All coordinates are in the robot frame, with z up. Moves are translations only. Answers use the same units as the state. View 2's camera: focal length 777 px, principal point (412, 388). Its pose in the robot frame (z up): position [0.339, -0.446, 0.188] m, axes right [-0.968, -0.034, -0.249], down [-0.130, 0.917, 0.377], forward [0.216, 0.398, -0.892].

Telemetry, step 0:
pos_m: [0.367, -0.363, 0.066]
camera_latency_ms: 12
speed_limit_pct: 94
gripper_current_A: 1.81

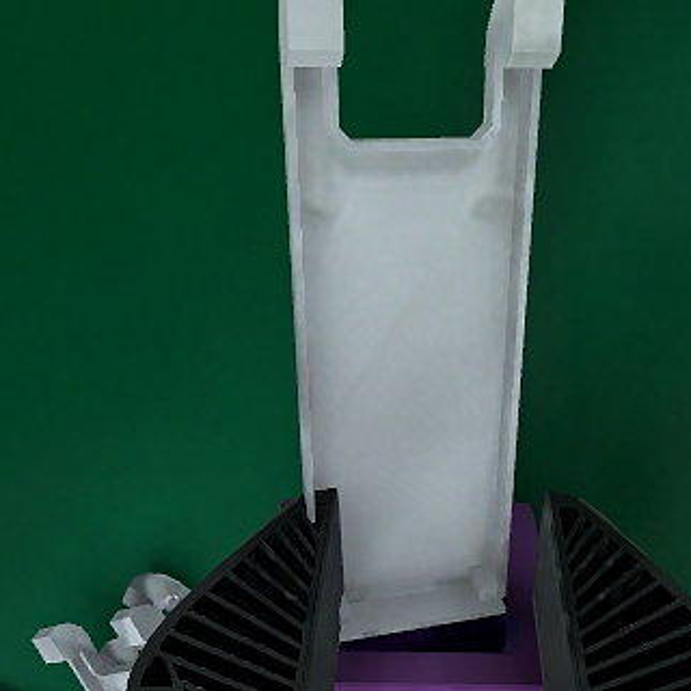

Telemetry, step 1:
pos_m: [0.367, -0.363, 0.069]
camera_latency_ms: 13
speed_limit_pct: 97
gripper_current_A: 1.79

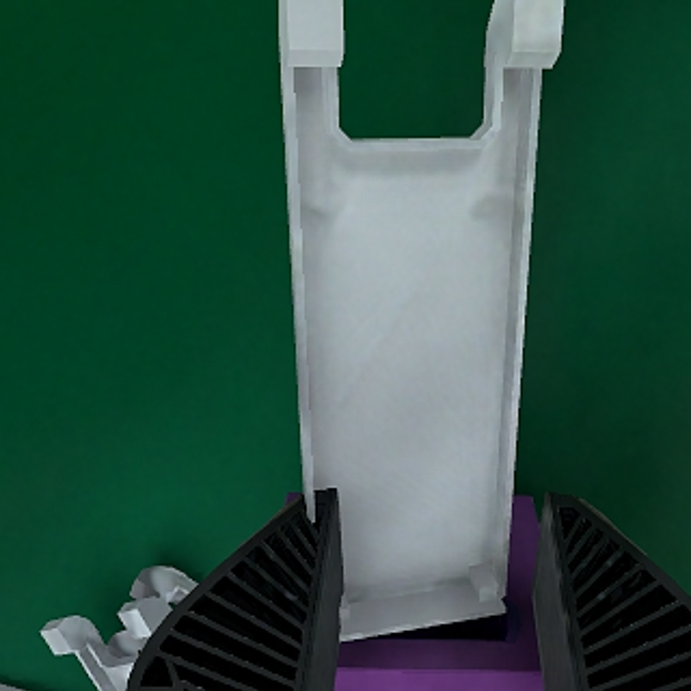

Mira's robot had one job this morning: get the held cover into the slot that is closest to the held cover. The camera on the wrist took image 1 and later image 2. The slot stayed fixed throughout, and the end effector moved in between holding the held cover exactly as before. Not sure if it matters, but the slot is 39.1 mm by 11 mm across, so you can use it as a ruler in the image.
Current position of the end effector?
[0.367, -0.363, 0.069]
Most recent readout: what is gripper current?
1.79 A
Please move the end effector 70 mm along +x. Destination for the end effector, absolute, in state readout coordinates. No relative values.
[0.437, -0.363, 0.069]
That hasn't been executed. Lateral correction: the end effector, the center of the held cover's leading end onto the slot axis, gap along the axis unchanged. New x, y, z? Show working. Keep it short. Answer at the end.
Now at [0.367, -0.363, 0.069]
Move by [0.001, 0.000, -0.003]
x: 0.367 + 0.001 = 0.368
y: -0.363 + 0.000 = -0.363
z: 0.069 - 0.003 = 0.066
Final answer: [0.368, -0.363, 0.066]
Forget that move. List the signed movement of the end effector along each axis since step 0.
[0.000, 0.000, 0.003]
